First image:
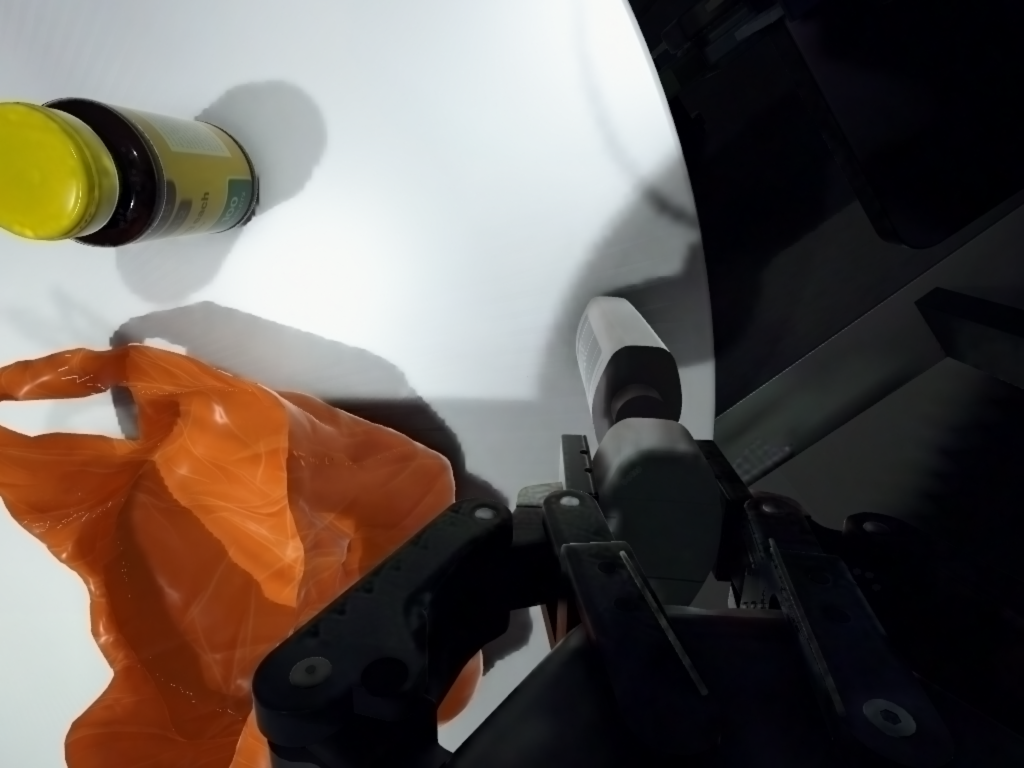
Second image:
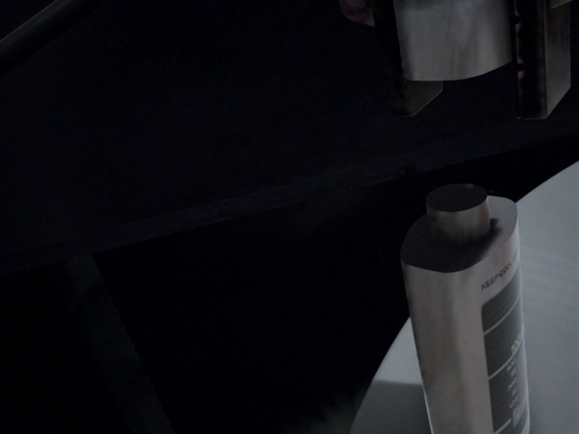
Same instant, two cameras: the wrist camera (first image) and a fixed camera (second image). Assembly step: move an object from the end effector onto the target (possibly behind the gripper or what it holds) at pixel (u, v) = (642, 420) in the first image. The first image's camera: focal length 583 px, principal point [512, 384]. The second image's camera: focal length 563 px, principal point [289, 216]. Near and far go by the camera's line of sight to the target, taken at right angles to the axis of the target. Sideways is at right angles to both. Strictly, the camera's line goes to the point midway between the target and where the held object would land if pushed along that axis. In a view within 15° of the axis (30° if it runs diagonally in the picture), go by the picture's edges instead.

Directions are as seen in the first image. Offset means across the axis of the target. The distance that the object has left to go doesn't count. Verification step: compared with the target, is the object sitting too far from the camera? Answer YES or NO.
YES
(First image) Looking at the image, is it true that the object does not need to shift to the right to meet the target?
No
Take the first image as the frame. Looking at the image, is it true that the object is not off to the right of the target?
Yes
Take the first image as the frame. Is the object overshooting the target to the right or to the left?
left
